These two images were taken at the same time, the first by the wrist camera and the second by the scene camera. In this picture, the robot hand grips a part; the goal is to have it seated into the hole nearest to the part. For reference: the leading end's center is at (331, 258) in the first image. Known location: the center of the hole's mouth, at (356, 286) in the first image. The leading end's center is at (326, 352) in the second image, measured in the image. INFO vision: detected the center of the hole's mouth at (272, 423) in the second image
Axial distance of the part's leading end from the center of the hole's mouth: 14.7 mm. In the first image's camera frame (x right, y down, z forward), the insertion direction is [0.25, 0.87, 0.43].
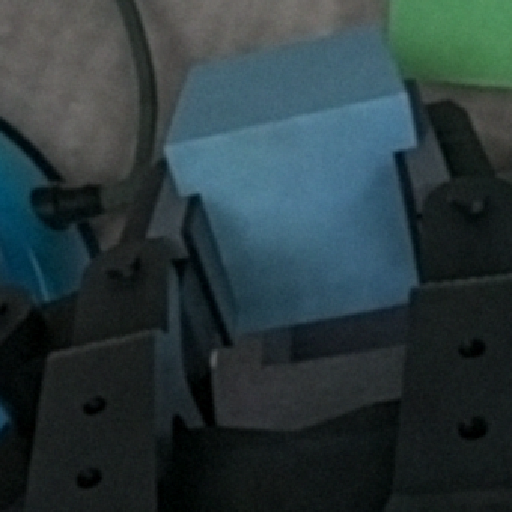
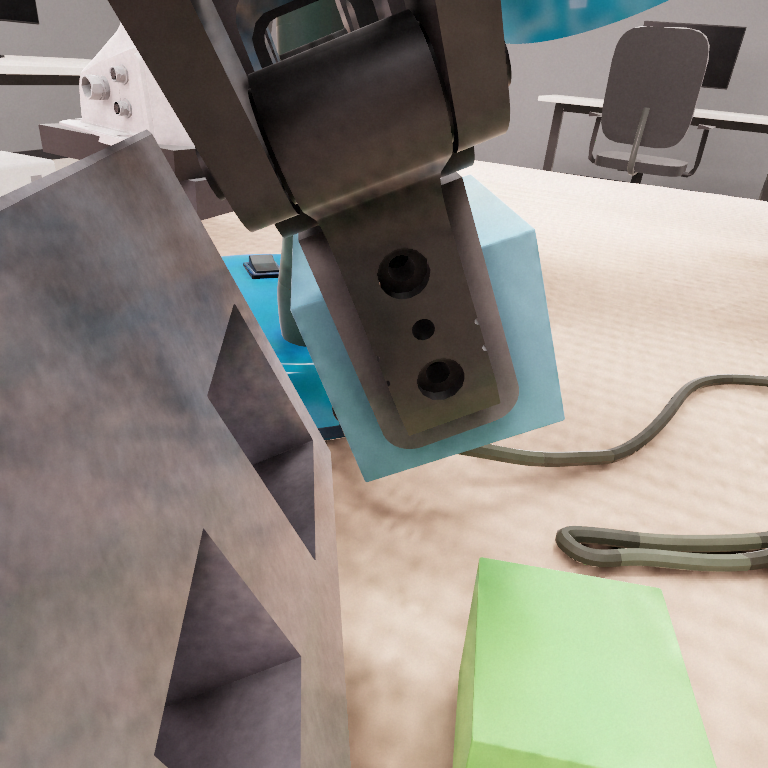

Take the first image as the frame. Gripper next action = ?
Tilt the part's rear end 4 degrees to the near side, pivoting on its leading end. Roll it 2 degrees clockwise, as seen from its rear end. Move the part 3.3 mm right and 7.6 mm to the far side. Then push it straight in.
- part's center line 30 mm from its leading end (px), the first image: (294, 108)
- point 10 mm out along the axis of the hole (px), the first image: (347, 248)
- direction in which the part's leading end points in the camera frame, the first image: [0.23, 0.90, 0.36]
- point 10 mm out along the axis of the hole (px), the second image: (321, 402)
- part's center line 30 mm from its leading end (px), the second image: (487, 298)
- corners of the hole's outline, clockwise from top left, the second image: (234, 302), (313, 440), (315, 562), (206, 396)
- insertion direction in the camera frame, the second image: [-0.92, 0.38, 0.09]
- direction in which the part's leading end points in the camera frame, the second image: [-0.95, 0.31, 0.06]
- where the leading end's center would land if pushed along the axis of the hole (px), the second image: (252, 383)
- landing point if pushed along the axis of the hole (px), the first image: (346, 315)

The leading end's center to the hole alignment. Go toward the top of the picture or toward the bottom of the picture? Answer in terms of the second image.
down

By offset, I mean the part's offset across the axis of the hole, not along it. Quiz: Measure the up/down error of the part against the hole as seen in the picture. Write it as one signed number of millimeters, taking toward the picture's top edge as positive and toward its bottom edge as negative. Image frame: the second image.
+8.1 mm

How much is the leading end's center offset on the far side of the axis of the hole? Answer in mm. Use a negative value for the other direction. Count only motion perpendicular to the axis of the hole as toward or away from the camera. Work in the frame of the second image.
-1.4

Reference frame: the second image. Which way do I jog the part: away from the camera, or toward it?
away

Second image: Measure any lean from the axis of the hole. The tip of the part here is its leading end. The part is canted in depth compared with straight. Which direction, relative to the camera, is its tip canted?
Toward the camera

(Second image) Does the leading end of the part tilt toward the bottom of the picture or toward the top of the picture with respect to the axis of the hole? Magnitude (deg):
up, 4 degrees
